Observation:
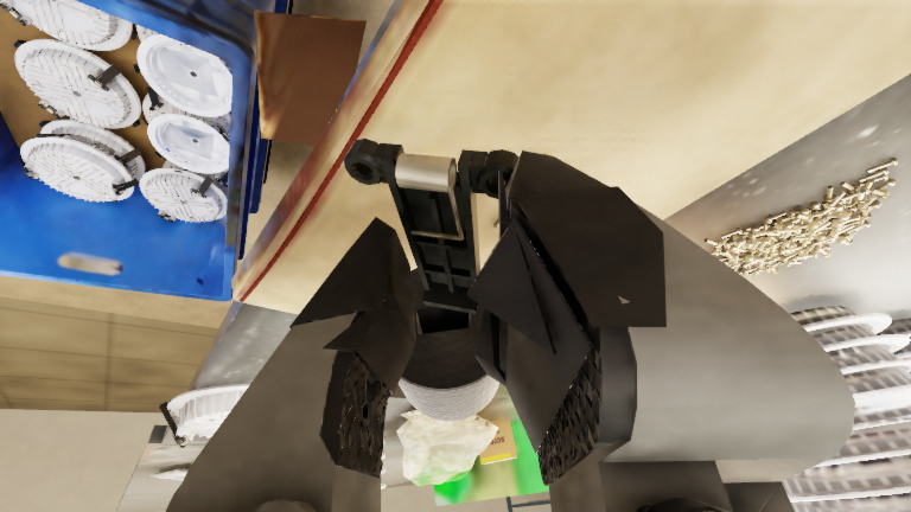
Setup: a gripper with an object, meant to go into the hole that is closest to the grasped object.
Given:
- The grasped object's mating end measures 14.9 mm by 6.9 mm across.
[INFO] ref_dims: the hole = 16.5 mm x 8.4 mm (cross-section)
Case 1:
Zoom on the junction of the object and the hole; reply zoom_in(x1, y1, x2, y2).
zoom_in(340, 100, 630, 390)
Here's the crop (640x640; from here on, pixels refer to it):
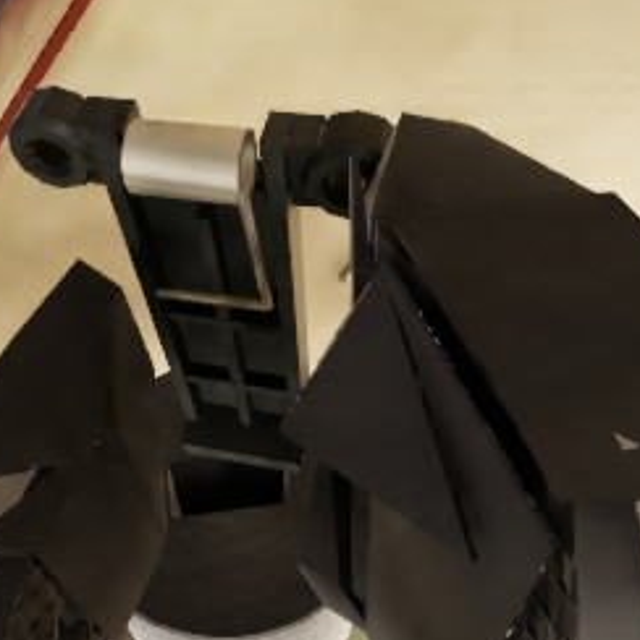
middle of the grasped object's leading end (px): (249, 438)
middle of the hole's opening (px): (229, 481)
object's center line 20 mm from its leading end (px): (230, 350)
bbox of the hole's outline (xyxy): [167, 446, 293, 518]
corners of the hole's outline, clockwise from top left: (167, 461), (283, 446), (293, 502), (171, 518)
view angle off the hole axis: 25°
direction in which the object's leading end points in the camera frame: [0.09, 0.56, 0.82]
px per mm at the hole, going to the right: 7.3
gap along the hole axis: 11.8 mm
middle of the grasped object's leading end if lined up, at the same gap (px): (223, 441)
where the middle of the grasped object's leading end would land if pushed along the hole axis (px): (252, 479)

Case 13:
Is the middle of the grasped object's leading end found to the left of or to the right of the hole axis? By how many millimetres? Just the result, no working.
right, 3.2 mm

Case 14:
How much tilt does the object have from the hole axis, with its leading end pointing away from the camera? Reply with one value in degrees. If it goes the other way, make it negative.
+1

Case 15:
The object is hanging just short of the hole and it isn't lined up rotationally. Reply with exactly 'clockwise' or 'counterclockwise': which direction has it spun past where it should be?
clockwise

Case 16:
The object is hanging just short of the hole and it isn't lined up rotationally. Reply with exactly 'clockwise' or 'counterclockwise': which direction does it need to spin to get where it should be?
counterclockwise

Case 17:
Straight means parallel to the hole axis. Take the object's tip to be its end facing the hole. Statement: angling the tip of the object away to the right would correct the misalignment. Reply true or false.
false

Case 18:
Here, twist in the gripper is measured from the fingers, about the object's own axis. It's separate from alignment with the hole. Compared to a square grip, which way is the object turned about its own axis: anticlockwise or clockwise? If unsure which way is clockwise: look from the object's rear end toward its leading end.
clockwise
